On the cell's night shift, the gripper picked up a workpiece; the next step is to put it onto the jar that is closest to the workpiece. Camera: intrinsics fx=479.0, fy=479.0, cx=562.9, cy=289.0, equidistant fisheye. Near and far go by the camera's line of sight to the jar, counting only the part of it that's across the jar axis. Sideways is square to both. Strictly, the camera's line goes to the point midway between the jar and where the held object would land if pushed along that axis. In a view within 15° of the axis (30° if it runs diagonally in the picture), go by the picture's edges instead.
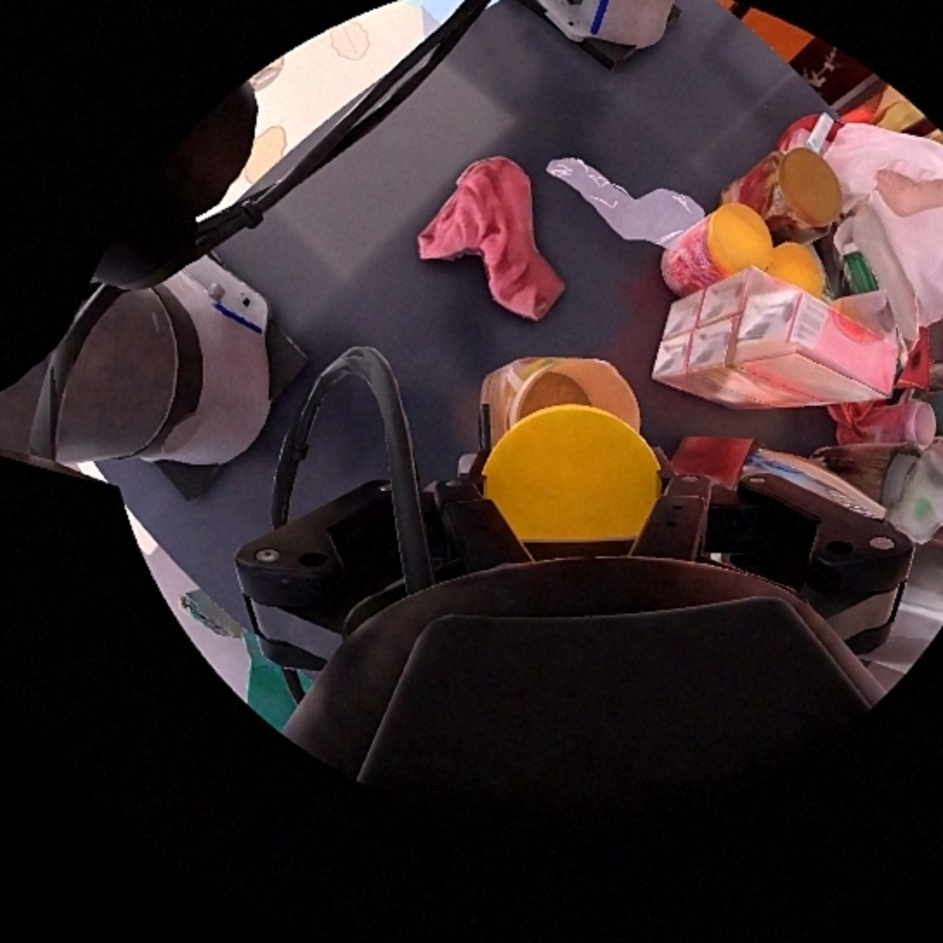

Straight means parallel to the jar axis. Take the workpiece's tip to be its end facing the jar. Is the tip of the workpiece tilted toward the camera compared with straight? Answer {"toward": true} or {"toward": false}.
{"toward": false}
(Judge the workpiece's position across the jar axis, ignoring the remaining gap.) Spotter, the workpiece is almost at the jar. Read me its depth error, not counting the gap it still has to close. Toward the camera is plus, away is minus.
+5.7 mm
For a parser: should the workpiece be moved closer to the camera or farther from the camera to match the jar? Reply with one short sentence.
It should be moved farther from the camera.
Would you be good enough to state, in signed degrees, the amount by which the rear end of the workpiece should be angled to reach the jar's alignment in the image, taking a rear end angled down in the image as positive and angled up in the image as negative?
-9°
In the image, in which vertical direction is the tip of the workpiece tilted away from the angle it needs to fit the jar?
Up
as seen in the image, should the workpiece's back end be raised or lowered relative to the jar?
it should be raised.
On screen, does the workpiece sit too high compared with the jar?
No
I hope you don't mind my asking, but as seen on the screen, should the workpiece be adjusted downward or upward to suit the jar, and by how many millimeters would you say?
Upward, 24.7 mm
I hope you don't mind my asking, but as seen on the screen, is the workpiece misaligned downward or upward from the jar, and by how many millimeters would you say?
Downward, 24.7 mm
